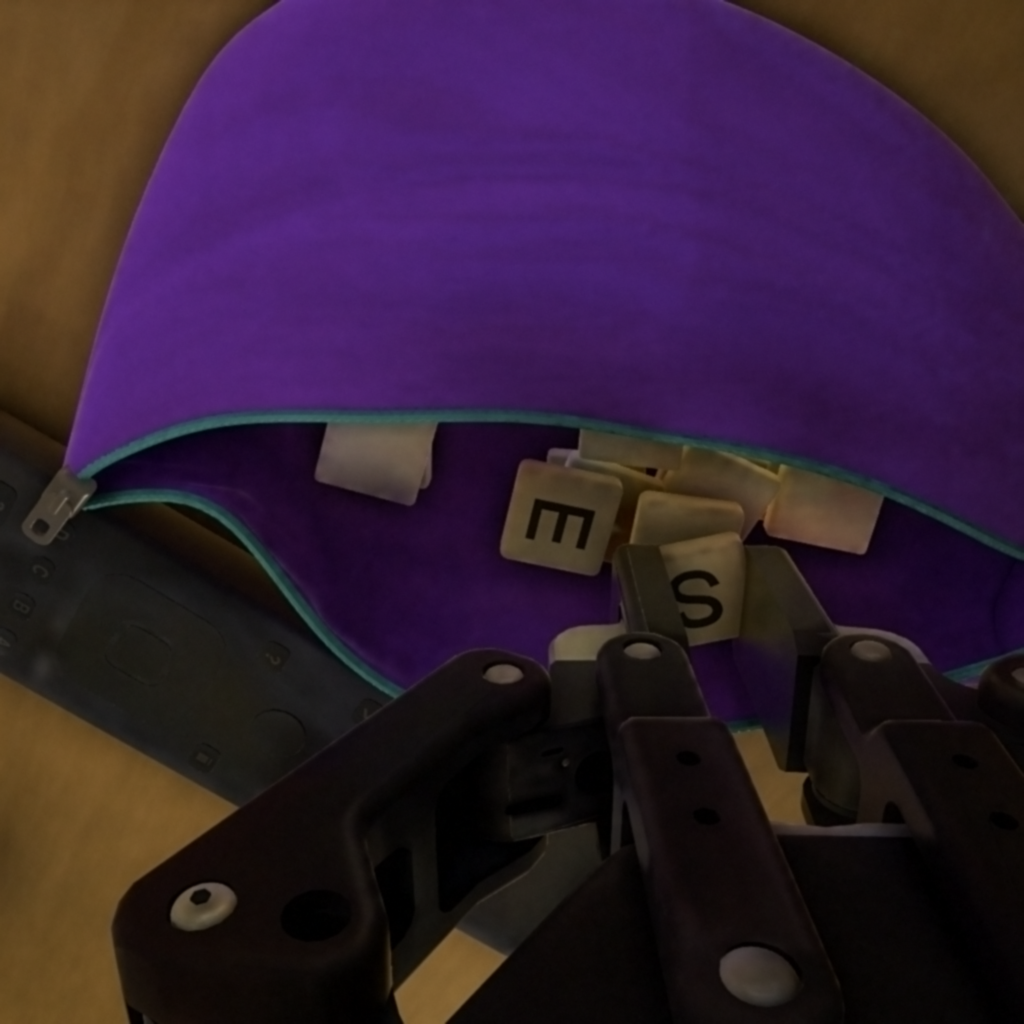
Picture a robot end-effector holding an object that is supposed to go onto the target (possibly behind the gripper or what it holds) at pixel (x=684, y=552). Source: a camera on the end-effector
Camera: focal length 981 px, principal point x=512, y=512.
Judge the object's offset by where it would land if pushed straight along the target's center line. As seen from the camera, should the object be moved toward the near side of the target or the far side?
near
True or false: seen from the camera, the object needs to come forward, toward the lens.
True
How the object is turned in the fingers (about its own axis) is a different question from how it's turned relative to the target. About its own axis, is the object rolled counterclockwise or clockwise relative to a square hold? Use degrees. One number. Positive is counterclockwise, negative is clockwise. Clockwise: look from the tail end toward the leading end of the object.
+14
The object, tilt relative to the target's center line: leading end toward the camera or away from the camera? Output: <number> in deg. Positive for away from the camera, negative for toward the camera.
+1
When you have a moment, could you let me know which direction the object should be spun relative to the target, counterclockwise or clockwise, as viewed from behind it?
Clockwise
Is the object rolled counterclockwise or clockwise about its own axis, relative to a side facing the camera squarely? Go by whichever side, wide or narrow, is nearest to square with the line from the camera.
Clockwise
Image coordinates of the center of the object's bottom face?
x=692, y=586
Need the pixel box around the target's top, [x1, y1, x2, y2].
[623, 498, 747, 604]
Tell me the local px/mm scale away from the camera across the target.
4.9
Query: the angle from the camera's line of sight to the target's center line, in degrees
29°
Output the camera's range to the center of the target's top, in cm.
18.0 cm
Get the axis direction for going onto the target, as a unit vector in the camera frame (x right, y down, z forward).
[0.02, -0.43, 0.90]
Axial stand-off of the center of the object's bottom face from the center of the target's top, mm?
6.8 mm
